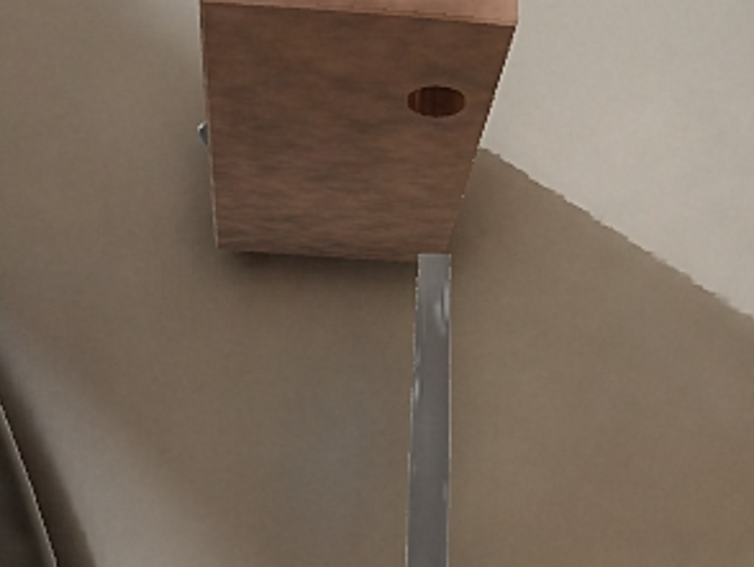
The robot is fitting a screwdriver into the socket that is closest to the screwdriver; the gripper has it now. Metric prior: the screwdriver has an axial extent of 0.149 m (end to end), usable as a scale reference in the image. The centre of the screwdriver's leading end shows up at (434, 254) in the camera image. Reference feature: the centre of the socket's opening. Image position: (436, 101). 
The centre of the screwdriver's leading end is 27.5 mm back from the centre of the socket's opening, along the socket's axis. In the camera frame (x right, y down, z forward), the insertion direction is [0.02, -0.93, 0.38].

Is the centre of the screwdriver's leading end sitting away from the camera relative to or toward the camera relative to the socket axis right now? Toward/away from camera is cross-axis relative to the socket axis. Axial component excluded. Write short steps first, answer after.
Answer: Leading end at (434, 254), socket at (436, 101)
Gap along the axis ≈ 27.5 mm
Pushed straight in, it lands at (438, 79)
Its miss has a component of 22.1 px toward the camera
Scale that way ≈ 3.68 px/mm
Offset = 22.1 / 3.68 = 6.0 mm
Answer: toward

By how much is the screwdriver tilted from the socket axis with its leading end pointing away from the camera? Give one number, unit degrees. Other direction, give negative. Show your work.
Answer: If it were straight, the screwdriver would be seen about 65° from end-on
It's seen about 66° from end-on
Its back end leans 66 - 65 = 1° away from the camera, so its leading end points toward the camera
Answer: -1

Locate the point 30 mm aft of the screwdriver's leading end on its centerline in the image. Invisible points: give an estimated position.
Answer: (429, 475)

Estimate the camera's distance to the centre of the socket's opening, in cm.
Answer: 18.8 cm

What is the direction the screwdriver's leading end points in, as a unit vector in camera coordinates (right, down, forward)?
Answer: [0.02, -0.93, 0.36]

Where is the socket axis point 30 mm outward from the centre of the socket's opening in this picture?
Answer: (432, 289)

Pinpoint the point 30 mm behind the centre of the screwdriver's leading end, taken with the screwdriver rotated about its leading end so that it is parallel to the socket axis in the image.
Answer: (429, 473)

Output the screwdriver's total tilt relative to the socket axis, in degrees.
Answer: 1 degree
